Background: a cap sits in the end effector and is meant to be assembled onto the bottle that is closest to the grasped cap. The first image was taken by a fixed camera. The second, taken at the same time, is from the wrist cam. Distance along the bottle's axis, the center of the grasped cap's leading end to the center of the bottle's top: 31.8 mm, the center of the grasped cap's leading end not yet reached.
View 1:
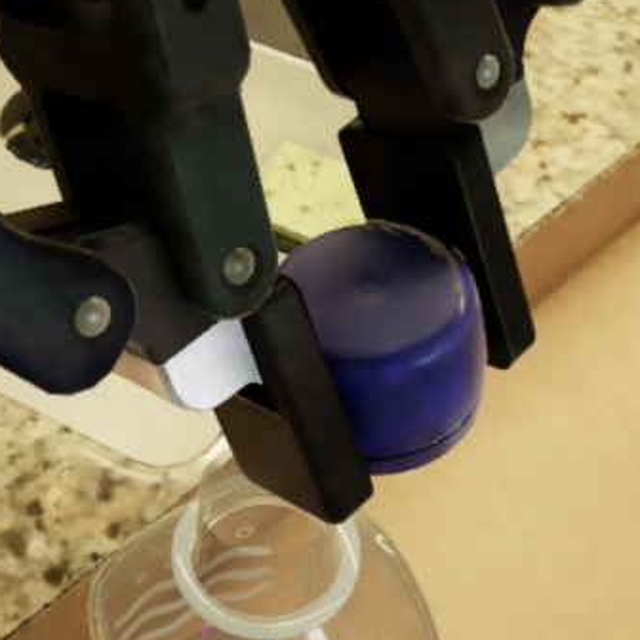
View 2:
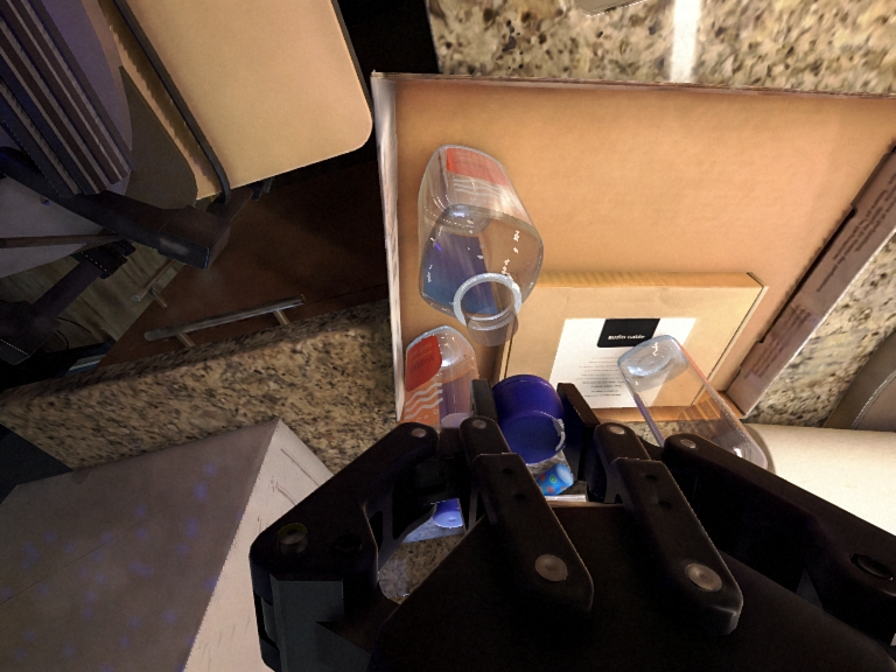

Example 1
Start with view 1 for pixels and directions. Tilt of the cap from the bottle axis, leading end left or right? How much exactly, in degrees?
9° right
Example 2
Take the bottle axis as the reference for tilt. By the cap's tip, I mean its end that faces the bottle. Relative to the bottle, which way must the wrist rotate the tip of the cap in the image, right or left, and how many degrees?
Left, 9 degrees
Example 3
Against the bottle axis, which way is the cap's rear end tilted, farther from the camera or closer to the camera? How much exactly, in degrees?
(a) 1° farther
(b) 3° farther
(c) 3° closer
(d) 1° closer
b
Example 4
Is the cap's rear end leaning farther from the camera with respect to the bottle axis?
Yes
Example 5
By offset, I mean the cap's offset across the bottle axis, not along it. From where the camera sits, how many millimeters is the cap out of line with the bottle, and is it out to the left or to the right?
16.0 mm, to the right
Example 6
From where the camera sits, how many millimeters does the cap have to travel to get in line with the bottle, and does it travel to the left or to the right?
16.0 mm, to the left
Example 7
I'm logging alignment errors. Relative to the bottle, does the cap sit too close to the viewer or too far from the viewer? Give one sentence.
It sits too close to the viewer.
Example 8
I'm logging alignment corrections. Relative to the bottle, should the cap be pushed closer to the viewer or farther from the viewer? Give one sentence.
It should be pushed farther from the viewer.
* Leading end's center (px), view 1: (379, 396)
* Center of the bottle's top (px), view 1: (267, 493)
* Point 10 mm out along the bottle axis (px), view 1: (268, 459)
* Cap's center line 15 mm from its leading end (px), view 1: (371, 323)
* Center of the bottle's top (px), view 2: (493, 327)
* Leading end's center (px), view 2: (520, 401)
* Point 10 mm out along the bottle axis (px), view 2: (496, 341)
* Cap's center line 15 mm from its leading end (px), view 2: (527, 427)
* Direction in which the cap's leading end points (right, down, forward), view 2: [0.00, -0.52, 0.85]
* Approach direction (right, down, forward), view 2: [-0.06, -0.64, 0.77]
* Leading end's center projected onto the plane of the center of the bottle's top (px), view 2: (507, 350)
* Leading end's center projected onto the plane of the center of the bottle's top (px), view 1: (364, 514)
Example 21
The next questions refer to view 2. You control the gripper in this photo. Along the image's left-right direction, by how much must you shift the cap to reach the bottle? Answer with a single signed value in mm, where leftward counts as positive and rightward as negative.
+4.0 mm
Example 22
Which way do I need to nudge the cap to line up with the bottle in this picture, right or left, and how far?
Left, 4.0 mm
